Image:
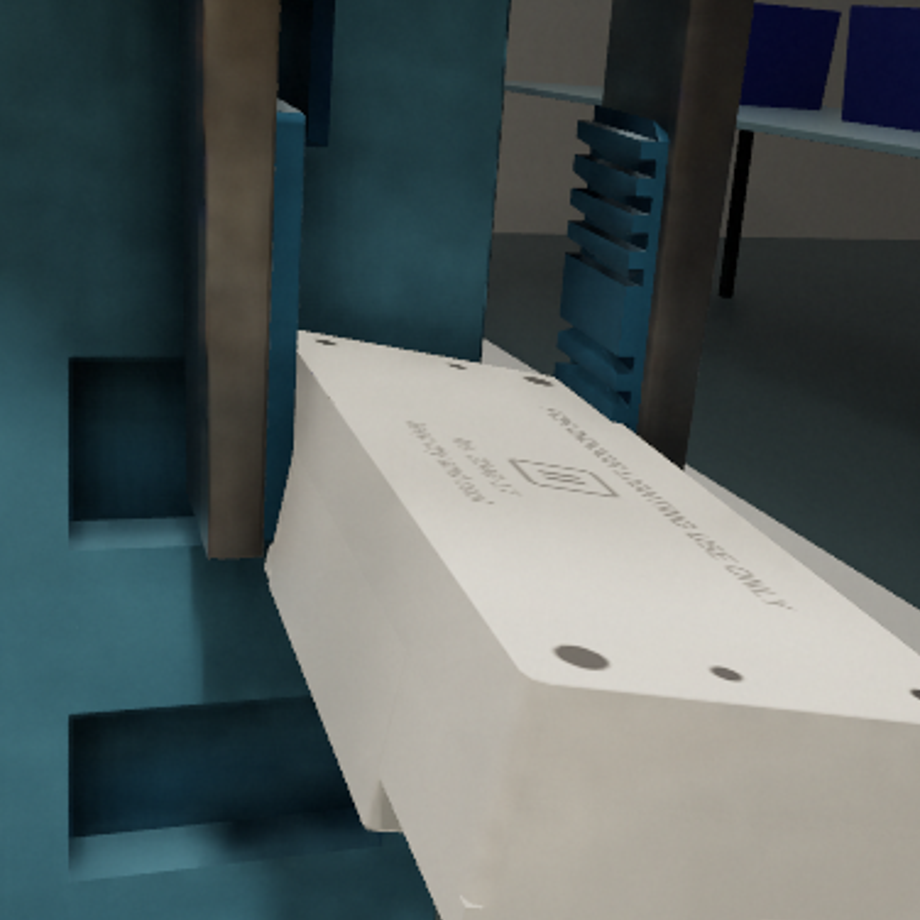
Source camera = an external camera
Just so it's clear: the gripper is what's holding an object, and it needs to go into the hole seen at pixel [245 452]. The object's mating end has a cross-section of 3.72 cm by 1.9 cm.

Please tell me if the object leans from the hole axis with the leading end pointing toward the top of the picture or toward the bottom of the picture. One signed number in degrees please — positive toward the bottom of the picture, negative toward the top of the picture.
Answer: -0.8

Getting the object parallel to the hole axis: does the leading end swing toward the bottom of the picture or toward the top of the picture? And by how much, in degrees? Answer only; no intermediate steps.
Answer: 0.8° down
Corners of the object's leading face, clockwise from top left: (279, 326), (565, 378), (528, 517), (247, 476)

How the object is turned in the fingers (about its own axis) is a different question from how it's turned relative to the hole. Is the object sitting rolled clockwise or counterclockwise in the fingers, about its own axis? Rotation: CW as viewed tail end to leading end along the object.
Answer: Clockwise
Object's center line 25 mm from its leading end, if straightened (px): (476, 488)

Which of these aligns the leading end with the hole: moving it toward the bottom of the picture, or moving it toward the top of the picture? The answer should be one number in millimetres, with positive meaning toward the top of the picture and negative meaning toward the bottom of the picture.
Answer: -2

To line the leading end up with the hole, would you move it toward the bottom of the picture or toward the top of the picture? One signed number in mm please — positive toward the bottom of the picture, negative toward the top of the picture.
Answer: 2
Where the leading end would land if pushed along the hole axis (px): (401, 418)
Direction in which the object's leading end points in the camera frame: [-0.28, -0.32, 0.91]
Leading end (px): (409, 426)
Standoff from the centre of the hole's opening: 4 mm

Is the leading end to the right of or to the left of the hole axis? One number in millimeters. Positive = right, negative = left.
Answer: 20

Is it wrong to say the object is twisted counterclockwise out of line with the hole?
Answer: Yes

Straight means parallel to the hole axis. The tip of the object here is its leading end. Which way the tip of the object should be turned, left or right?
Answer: It should be turned to the left.

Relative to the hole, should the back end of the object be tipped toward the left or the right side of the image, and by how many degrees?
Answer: Toward the right side, 3.3 degrees
